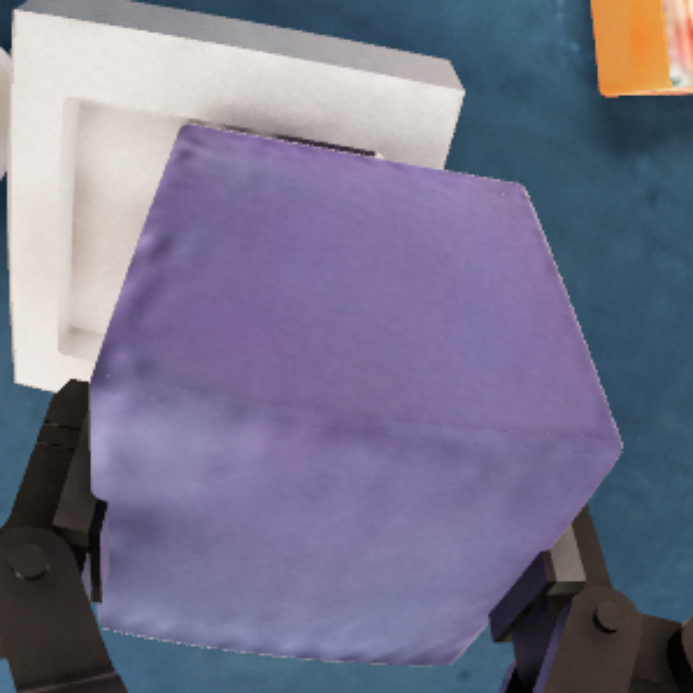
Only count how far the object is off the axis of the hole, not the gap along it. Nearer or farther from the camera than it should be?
nearer
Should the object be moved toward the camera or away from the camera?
away from the camera
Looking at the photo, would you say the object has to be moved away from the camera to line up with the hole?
Yes
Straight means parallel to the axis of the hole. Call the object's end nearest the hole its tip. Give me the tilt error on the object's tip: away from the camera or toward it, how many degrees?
Toward the camera, 4°
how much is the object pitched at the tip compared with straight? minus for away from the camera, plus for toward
+4°
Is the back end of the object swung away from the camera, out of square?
Yes
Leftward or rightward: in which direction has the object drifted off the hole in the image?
Rightward
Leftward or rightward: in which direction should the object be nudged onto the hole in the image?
Leftward
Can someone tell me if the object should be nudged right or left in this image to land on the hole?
It should be nudged left.
